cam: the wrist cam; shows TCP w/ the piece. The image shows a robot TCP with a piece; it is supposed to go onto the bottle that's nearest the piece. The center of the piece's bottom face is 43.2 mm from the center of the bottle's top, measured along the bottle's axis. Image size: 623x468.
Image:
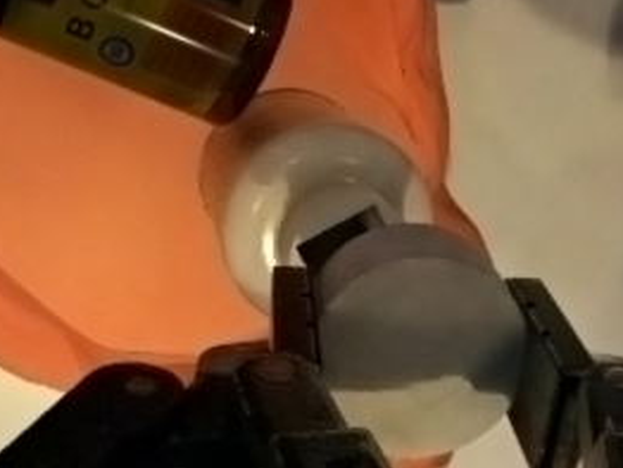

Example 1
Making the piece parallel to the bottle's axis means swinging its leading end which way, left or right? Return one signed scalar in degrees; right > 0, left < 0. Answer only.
-9.9
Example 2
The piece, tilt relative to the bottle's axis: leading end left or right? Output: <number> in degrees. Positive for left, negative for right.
-9.9
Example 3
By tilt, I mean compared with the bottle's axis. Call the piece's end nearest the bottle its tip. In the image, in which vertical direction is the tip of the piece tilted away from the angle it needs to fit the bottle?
Up
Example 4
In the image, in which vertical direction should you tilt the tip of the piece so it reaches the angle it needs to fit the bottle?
Down
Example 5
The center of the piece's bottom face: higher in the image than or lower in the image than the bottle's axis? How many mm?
higher, 3.9 mm
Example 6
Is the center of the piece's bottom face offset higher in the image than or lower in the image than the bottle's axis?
higher
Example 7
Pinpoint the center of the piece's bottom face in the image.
(405, 317)
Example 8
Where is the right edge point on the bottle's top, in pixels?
(417, 259)
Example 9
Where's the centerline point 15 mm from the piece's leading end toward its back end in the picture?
(416, 354)
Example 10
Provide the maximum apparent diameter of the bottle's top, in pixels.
132 px
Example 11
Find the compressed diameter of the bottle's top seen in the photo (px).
120 px
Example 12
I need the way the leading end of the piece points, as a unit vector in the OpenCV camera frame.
[0.02, -0.38, 0.93]
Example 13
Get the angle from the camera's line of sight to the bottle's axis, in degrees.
24.3 degrees
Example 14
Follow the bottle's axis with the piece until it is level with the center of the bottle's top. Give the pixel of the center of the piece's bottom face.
(349, 247)
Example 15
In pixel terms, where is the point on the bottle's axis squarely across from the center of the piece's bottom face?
(410, 335)
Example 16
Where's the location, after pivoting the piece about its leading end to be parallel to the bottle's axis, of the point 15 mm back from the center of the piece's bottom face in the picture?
(431, 349)
